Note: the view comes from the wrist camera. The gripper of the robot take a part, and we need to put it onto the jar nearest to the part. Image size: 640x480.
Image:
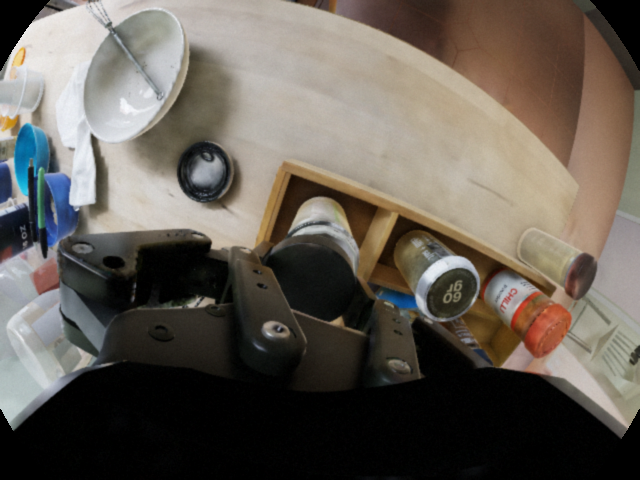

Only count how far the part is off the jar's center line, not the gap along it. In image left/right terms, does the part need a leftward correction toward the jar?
No
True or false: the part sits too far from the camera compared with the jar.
True
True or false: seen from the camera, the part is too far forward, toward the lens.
False
